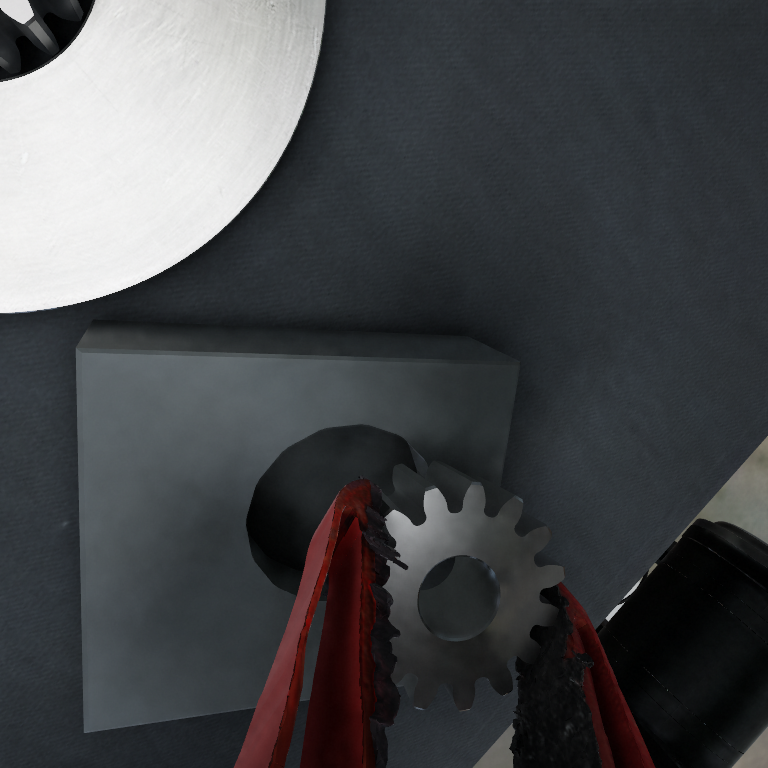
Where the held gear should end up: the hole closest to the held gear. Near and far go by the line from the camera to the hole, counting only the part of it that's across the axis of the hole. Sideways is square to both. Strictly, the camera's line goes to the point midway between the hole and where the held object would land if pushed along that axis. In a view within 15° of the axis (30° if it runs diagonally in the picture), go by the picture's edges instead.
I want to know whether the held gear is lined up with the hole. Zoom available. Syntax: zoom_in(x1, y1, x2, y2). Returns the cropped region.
zoom_in(120, 328, 560, 768)
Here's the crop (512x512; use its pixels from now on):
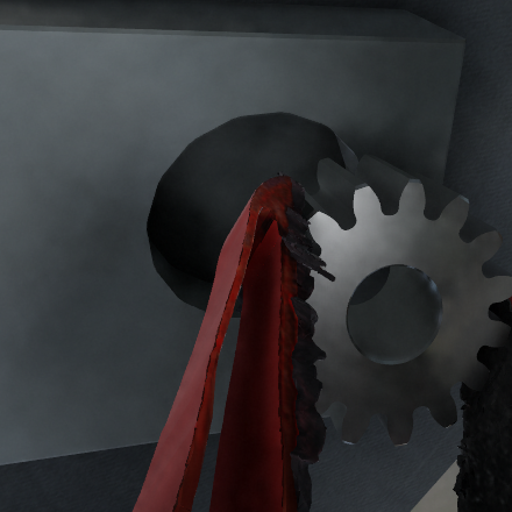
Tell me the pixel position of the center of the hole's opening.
(262,219)
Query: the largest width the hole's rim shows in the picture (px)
229
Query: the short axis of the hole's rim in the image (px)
195
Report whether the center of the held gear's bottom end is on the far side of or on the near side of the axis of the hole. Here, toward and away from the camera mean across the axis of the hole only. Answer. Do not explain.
Far side
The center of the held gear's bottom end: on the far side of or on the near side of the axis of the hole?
Far side
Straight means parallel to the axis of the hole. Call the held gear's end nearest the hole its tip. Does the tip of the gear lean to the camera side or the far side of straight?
It leans to the far side, by 15°.
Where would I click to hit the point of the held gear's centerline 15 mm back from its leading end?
(375,291)
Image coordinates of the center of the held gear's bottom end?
(351,265)
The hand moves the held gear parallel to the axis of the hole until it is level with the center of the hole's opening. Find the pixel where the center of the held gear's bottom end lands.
(333,238)
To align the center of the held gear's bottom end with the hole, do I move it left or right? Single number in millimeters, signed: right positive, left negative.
-10
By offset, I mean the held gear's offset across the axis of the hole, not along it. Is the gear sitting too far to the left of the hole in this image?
No
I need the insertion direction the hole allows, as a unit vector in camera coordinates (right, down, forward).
[-0.31, -0.28, 0.91]
